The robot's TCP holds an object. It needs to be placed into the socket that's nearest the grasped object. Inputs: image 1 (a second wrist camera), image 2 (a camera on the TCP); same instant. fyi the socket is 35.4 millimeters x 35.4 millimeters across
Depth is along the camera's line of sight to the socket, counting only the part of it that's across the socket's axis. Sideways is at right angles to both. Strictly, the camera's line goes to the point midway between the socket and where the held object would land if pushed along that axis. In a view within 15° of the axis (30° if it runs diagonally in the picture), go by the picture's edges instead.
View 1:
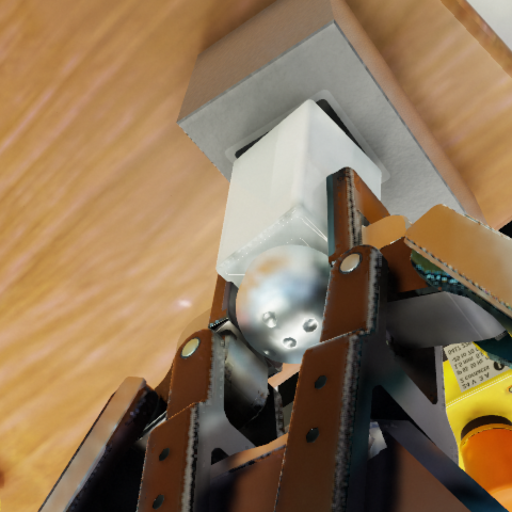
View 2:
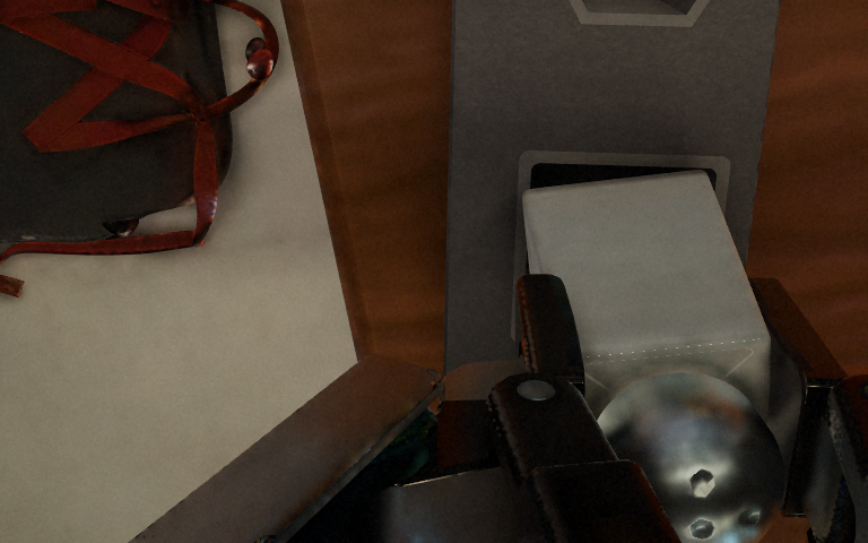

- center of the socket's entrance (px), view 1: (308, 165)
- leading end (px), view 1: (307, 166)
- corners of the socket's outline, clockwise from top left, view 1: (232, 153), (324, 97), (382, 176), (294, 225)
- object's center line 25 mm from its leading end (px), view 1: (302, 207)
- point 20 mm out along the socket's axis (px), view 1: (310, 200)
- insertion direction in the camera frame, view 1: [-0.01, -0.50, 0.87]
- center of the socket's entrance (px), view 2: (616, 253)
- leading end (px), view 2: (618, 260)
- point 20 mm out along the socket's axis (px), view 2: (629, 289)
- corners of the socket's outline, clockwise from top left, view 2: (531, 162), (717, 168), (697, 339), (522, 332)
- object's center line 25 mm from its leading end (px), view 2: (637, 321)
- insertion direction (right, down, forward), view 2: [0.05, -0.34, 0.94]
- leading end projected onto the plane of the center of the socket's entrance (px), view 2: (616, 256)
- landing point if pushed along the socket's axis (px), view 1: (306, 163)
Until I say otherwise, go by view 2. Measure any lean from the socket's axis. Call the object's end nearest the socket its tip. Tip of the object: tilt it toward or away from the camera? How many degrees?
Away, 6°
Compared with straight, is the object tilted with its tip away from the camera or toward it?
It's tilted with its tip toward the camera.
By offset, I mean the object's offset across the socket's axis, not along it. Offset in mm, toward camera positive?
-1 mm
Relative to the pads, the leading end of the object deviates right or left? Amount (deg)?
0°
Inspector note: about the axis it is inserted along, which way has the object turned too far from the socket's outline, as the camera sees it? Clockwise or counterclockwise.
counterclockwise
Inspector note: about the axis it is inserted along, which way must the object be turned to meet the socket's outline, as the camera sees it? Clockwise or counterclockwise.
clockwise
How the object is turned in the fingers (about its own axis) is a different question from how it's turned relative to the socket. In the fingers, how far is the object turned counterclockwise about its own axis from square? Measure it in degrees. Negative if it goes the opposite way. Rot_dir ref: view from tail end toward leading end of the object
7
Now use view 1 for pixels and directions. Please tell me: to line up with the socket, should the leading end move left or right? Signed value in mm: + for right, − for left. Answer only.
0
